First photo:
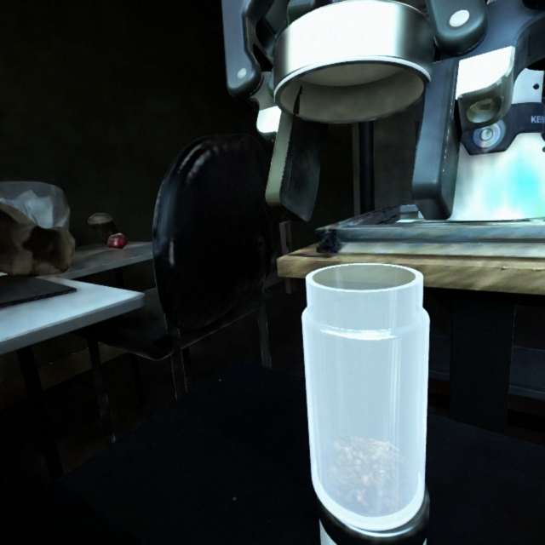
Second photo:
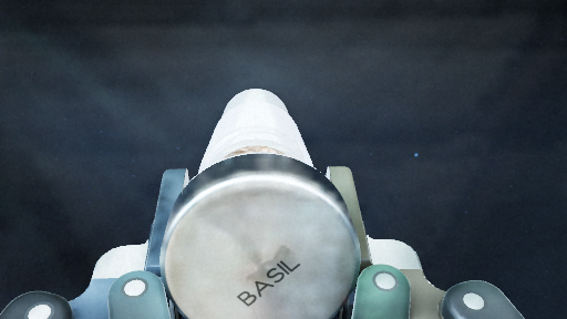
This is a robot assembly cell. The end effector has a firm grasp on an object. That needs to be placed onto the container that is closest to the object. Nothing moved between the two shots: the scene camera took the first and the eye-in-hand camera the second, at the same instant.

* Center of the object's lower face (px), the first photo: (348,98)
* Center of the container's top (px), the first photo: (362,275)
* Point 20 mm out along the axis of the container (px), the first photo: (360,215)
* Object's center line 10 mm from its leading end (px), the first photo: (349,62)
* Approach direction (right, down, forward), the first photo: [0.08, 0.97, 0.22]
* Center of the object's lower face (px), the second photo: (260,236)
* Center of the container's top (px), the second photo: (257,194)
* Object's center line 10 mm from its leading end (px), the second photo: (261,259)
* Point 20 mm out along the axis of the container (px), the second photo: (257,214)
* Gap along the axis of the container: 54.5 mm
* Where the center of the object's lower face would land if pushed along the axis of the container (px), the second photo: (258,176)
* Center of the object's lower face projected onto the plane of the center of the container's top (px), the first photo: (353,279)
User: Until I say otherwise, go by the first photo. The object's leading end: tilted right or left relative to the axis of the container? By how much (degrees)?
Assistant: Left, 3 degrees
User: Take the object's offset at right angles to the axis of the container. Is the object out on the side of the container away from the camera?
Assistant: No
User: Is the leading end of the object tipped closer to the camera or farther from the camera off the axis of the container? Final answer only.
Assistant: Closer
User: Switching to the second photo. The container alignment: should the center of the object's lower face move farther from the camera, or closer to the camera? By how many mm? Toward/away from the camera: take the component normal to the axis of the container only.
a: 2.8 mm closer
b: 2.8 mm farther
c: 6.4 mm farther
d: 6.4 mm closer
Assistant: c
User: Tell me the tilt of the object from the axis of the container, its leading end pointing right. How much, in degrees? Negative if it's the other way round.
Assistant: 0
